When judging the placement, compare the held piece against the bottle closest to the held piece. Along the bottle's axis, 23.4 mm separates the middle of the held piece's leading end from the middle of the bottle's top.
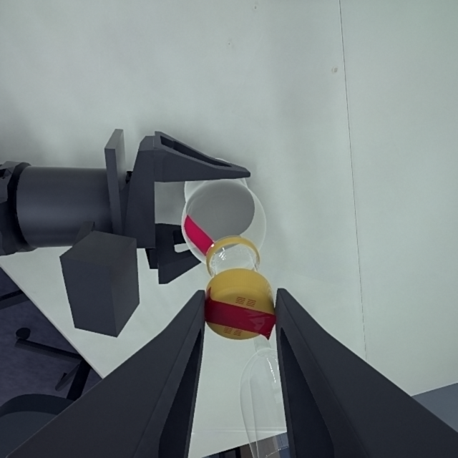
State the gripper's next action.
Tilt the held piece's back end 8.0° to the right, pivoting on its leading end. Shift the held piece 1.0 mm to the right and 9.0 mm away from the viewer. Then push it straight on.
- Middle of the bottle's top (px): (237, 276)
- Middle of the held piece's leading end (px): (238, 295)
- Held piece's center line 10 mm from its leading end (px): (239, 311)
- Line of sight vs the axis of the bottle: 39.7°
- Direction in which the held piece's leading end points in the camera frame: [0.02, -0.48, 0.88]
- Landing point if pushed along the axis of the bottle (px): (232, 264)
